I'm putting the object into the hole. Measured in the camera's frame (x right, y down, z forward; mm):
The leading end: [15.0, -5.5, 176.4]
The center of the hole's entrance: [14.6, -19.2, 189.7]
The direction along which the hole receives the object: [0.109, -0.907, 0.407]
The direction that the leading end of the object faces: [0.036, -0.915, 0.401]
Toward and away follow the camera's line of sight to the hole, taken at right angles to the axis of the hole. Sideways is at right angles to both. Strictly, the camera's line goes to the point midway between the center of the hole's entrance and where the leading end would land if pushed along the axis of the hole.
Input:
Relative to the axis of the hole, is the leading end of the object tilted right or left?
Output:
Left

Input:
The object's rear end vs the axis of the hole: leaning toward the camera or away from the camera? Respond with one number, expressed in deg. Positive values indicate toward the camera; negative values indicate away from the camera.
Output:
-1

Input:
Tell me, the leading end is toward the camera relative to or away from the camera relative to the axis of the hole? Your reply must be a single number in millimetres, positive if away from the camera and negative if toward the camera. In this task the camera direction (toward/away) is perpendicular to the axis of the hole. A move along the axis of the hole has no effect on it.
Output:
-6.4

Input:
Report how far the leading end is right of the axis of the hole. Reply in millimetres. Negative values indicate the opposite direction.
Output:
2.6
